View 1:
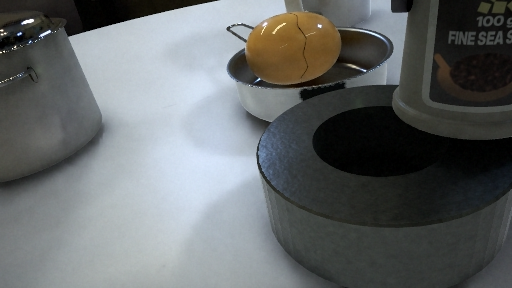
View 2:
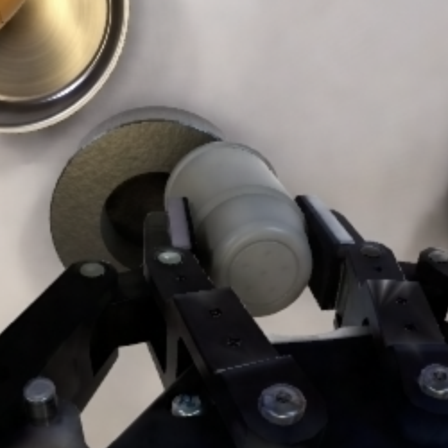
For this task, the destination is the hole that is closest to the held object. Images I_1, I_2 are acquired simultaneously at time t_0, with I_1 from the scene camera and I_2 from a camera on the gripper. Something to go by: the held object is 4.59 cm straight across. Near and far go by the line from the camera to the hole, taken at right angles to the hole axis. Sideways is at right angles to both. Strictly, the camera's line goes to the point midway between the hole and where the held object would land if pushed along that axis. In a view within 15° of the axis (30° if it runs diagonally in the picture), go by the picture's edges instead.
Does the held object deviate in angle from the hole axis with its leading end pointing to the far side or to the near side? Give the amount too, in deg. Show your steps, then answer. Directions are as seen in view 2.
If it were straight, the held object would be seen about 22° from end-on
It's seen about 19° from end-on
Its back end leans 22 - 19 = 3° to the near side, so its leading end points to the far side
=> far side, 3°

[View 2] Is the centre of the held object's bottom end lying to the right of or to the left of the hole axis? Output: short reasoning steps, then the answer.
Leading end at (222, 197), hole at (156, 225)
Gap along the axis ≈ 5.6 mm
Pushed straight in, it lands at (220, 192)
Its miss has a component of 68.9 px right
Scale that way ≈ 2.45 px/mm
Offset = 68.9 / 2.45 = 28.1 mm
=> right

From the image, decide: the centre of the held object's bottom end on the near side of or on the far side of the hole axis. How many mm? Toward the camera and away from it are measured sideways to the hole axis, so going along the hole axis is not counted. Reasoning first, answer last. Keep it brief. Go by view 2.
View 2: leading end at (222, 197), hole at (156, 225)
View 1: leading end at (461, 109), hole at (376, 136)
Let g be the gap along the axis, d the offset away from view 2's camera, and s the offset to the right in view 2
s ≈ 28.1 mm
In view 2 it looks -10.5 mm out along the axis: 0.4 g + 0.9 d - 0.15 s = -10.5
In view 1 it looks 9.4 mm out along the axis: 0.84 g - 0.54 d - 0.01 s = 9.4
Solving: g = 5.5 mm, d = -9.4 mm
=> near side, 9.4 mm

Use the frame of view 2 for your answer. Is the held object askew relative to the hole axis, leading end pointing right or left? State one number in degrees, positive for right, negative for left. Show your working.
Leading end at (222, 197)
50 mm back along its center line: (247, 244)
If it were straight, that would be at (242, 254)
The difference has a component of 5.9 px right
At about 3.28 px/mm, that's 5.9 / 3.28 = 1.8 mm
Its back end leans asin(1.8 / 50) = 2° that way, so its leading end points left
=> -2
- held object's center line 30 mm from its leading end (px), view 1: (475, 21)
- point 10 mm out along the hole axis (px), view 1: (376, 112)
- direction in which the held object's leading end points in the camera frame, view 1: [0.12, 0.86, 0.49]
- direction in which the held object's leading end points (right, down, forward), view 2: [-0.01, -0.18, 0.98]
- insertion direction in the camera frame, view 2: [0.02, -0.25, 0.97]
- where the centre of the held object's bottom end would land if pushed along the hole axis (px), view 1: (459, 122)
